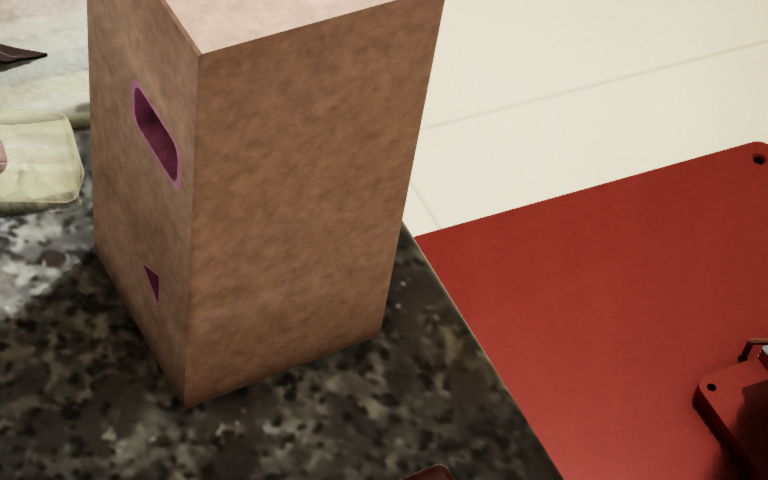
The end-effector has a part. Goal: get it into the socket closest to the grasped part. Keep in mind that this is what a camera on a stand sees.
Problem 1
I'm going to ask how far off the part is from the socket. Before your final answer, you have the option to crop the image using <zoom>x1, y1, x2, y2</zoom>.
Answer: <zoom>0, 10, 300, 310</zoom>
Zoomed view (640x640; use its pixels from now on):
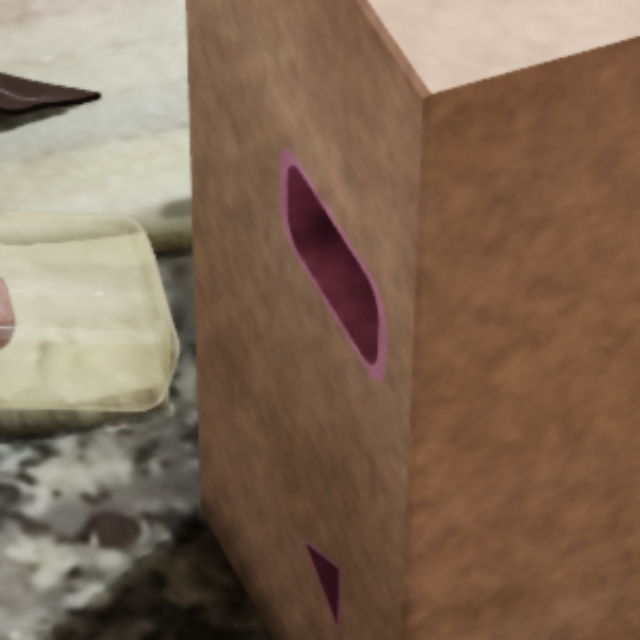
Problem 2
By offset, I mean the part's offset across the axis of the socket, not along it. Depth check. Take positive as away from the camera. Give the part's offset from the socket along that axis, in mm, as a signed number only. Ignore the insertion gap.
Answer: -2.7
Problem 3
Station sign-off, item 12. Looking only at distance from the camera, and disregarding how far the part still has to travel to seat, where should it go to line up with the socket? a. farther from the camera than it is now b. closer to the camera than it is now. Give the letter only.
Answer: a
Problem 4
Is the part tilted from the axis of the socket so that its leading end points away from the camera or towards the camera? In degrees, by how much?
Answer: Away, 4 degrees
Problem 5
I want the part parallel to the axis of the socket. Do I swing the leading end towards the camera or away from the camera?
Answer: Towards
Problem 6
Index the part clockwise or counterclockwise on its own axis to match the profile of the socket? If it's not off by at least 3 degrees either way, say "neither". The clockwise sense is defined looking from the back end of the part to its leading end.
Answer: neither
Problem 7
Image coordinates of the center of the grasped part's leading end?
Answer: [158, 313]
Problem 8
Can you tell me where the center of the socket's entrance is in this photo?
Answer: [331, 264]
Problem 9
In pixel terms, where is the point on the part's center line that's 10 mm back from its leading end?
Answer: [54, 309]
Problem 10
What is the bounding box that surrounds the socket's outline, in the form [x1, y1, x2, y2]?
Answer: [287, 151, 379, 379]
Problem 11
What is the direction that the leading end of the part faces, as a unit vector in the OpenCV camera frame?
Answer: [0.88, 0.01, 0.48]
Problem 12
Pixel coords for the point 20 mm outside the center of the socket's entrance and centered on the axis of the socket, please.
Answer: [138, 322]
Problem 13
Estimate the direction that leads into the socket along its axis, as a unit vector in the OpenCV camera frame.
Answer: [0.86, -0.30, 0.41]
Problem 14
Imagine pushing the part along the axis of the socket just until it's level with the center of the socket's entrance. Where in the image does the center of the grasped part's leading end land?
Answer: [339, 260]
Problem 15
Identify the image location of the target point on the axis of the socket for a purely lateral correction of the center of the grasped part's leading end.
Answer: [152, 317]
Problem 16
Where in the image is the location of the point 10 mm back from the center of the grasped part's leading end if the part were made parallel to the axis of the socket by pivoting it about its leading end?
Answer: [57, 343]
